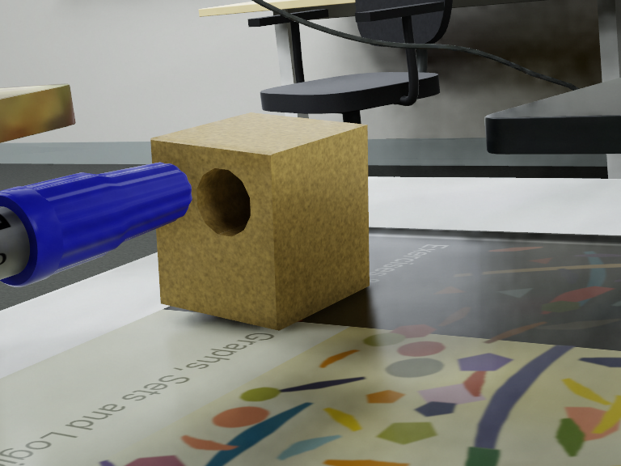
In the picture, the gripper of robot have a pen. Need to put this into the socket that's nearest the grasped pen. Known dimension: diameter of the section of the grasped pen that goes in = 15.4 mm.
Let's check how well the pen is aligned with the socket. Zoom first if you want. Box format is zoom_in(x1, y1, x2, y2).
zoom_in(0, 0, 350, 350)
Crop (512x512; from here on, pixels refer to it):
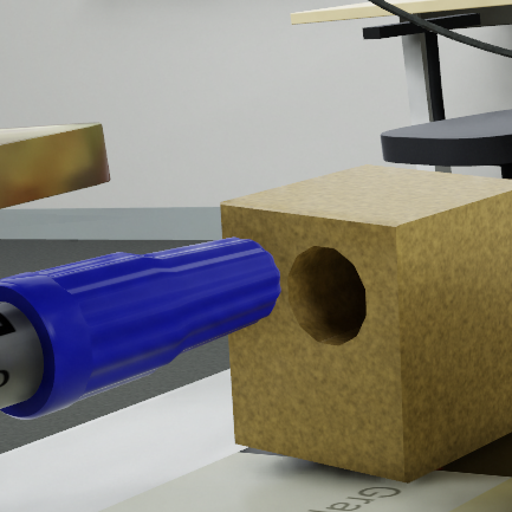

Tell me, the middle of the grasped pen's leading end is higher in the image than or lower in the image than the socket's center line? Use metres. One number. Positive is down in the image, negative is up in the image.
-0.0065

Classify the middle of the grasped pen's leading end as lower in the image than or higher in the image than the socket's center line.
higher

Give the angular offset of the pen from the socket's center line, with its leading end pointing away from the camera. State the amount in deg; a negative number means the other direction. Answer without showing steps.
0

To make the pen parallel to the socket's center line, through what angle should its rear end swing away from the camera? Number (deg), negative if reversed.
0

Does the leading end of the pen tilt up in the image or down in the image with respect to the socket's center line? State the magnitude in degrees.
0 degrees

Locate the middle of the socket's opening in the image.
(326, 296)

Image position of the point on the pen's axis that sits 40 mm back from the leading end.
(63, 335)

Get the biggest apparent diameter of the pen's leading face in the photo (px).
85 px

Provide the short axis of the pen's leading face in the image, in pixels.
61 px

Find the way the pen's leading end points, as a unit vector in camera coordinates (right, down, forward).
[0.57, -0.23, 0.79]

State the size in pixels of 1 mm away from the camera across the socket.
4.5

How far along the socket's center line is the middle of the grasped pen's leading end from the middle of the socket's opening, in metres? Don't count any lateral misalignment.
0.0155 m

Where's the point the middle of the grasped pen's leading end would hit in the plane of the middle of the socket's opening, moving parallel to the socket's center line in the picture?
(315, 258)
